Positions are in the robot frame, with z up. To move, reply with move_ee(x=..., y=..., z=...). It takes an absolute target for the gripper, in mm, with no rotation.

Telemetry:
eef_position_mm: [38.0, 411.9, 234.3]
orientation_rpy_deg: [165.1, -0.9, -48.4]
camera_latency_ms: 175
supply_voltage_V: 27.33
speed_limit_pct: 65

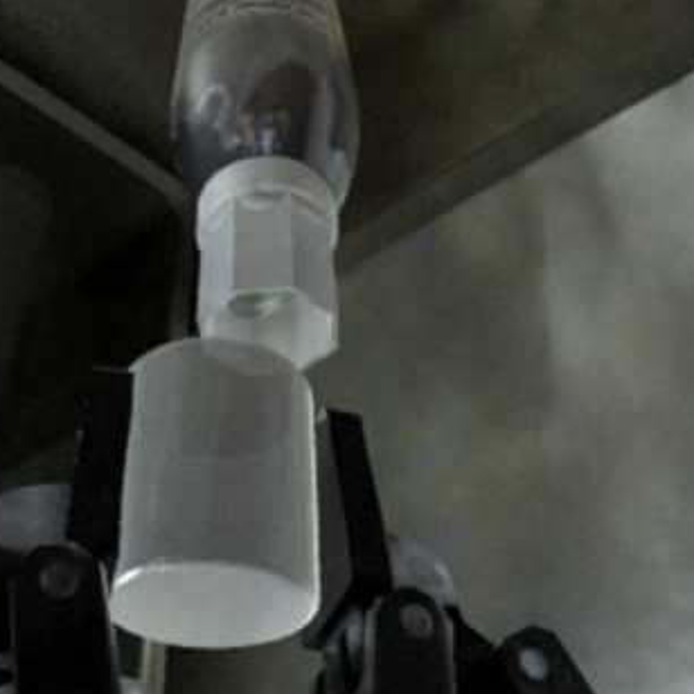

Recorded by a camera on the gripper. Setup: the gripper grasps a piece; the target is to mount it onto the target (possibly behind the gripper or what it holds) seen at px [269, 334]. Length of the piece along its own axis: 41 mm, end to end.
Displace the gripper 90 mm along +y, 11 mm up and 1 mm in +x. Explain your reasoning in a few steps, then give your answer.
Now at [38.0, 411.9, 234.3]
Move by [1.0, 90.0, 11.0]
x: 38.0 + 1.0 = 39.0
y: 411.9 + 90.0 = 501.9
z: 234.3 + 11.0 = 245.3
Answer: move_ee(x=39.0, y=501.9, z=245.3)
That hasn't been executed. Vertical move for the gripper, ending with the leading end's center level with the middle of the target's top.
move_ee(x=38.0, y=411.9, z=214.8)
